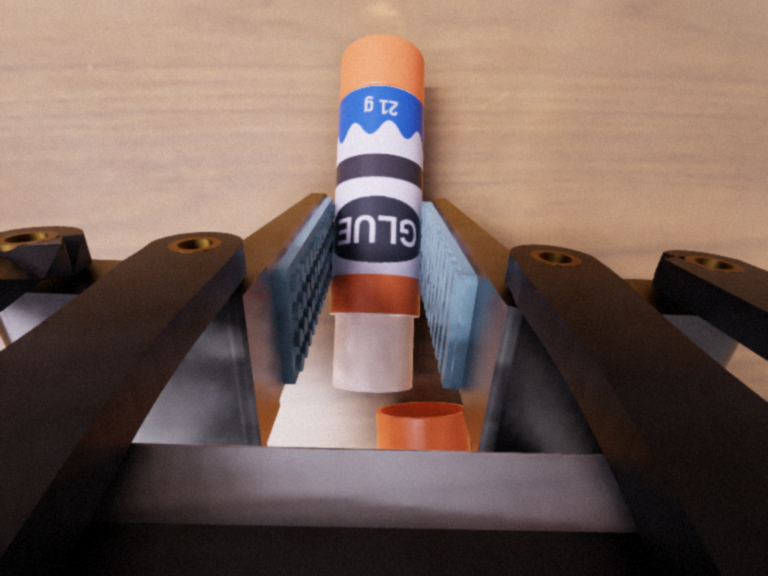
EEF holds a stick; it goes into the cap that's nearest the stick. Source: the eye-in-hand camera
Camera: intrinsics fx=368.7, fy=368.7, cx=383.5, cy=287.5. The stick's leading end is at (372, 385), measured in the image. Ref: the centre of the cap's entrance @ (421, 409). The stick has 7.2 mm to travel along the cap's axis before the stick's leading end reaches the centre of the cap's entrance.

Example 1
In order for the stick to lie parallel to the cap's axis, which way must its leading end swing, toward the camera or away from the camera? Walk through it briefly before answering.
Leading end at (372, 385)
50 mm back along its center line: (378, 216)
If it were straight, that would be at (366, 218)
The difference has a component of 2.3 px toward the camera
At about 1.12 px/mm, that's 2.3 / 1.12 = 2.1 mm
Its back end leans asin(2.1 / 50) = 2° that way, so its leading end points away from the camera
=> Toward
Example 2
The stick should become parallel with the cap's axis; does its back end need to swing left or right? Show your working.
Leading end at (372, 385)
50 mm back along its center line: (378, 216)
If it were straight, that would be at (366, 218)
The difference has a component of 12.0 px right
At about 3.28 px/mm, that's 12.0 / 3.28 = 3.7 mm
Its back end leans asin(3.7 / 50) = 4° that way, so its leading end points left
=> Left
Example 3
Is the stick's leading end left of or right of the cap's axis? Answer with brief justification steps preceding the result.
Leading end at (372, 385), cap at (421, 409)
Gap along the axis ≈ 7.2 mm
Pushed straight in, it lands at (373, 411)
Its miss has a component of 48.3 px left
Scale that way ≈ 3.51 px/mm
Offset = 48.3 / 3.51 = 13.8 mm
=> Left
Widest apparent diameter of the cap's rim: 82 px
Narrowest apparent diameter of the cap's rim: 15 px
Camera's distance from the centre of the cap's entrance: 11.2 cm
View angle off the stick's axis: 81 deg
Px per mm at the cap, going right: 3.5
